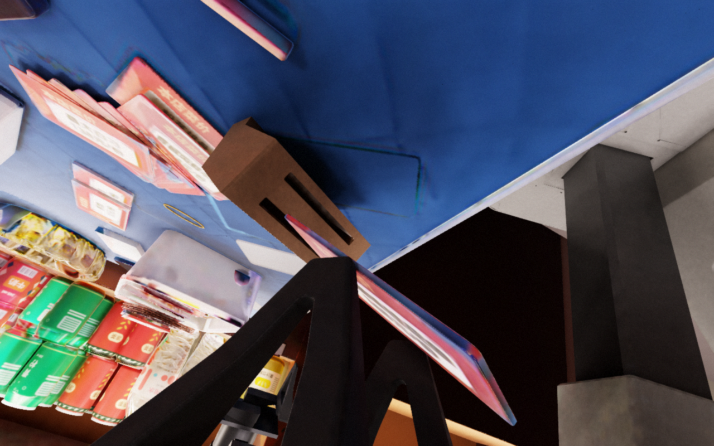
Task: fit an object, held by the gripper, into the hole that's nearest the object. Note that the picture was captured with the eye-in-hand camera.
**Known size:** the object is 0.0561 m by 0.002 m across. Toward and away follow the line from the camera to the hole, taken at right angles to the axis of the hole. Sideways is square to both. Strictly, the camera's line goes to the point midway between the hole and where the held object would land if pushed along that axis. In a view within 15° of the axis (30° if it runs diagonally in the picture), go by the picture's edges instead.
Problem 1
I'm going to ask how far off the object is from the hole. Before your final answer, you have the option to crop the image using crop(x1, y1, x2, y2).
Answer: crop(130, 26, 550, 446)
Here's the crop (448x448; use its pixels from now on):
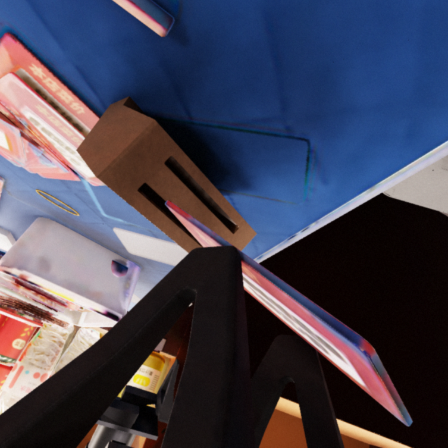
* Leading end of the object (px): [203, 243]
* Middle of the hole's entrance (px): [182, 223]
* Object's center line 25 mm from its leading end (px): [237, 270]
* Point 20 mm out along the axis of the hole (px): [200, 240]
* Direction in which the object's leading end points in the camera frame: [-0.58, -0.32, 0.75]
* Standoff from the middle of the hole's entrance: 28.2 mm
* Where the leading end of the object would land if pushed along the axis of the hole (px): [177, 218]
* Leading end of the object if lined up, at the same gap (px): [209, 249]
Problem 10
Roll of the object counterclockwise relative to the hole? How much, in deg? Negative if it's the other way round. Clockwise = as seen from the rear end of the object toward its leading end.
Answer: -5
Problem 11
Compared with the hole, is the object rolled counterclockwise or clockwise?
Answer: Clockwise
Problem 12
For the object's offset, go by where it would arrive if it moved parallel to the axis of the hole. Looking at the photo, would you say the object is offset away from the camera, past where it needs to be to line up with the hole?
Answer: No
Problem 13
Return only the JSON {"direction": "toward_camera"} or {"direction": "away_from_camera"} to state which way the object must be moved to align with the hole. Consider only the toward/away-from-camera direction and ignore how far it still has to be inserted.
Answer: {"direction": "away_from_camera"}
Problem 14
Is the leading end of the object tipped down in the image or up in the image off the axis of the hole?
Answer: Down
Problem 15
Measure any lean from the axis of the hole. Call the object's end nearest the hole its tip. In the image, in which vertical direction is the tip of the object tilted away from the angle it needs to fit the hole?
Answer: Down
